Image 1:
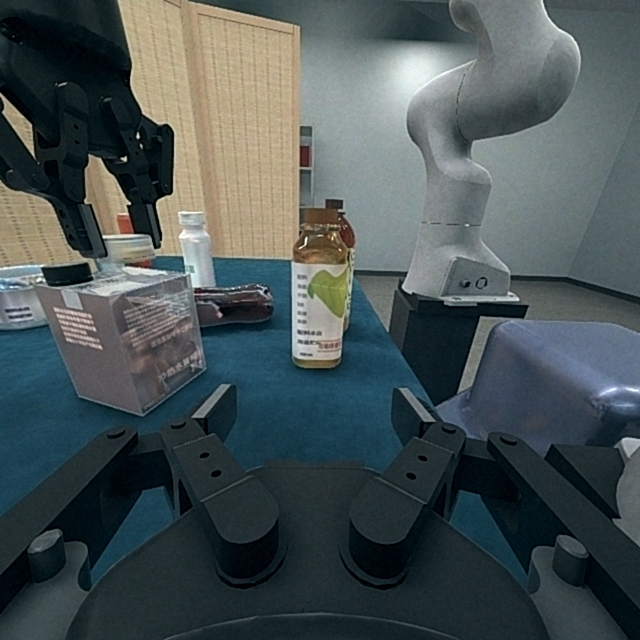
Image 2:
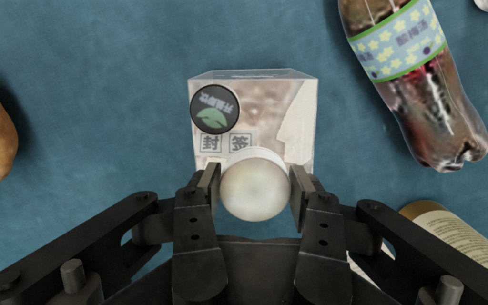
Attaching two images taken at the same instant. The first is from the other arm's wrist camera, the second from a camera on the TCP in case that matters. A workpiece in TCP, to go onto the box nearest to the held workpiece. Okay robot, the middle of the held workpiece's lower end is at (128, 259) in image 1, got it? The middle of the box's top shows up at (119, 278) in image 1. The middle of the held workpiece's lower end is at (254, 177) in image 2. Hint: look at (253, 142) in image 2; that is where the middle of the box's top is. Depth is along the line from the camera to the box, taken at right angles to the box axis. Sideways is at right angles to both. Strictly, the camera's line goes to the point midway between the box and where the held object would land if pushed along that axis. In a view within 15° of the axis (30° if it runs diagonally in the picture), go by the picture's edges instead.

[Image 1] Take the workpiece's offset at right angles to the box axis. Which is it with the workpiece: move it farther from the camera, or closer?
Move it farther from the camera, 13.7 mm.
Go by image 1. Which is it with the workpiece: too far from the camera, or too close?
Too close to the camera, 13.7 mm.
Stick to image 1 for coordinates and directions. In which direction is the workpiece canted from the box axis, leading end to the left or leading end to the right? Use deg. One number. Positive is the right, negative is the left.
1
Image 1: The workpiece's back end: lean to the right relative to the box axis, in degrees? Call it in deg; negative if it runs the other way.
-1
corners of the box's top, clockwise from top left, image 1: (30, 284), (126, 265), (190, 273), (108, 296)
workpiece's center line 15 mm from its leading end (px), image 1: (123, 240)
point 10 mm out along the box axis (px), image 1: (116, 267)
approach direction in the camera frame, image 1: [-0.03, 0.92, 0.39]
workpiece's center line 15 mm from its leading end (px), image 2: (254, 188)
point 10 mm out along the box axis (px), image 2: (254, 147)
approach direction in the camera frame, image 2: [0.01, -0.35, 0.94]
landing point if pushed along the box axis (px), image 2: (253, 165)
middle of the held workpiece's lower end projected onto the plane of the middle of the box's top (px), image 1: (133, 280)
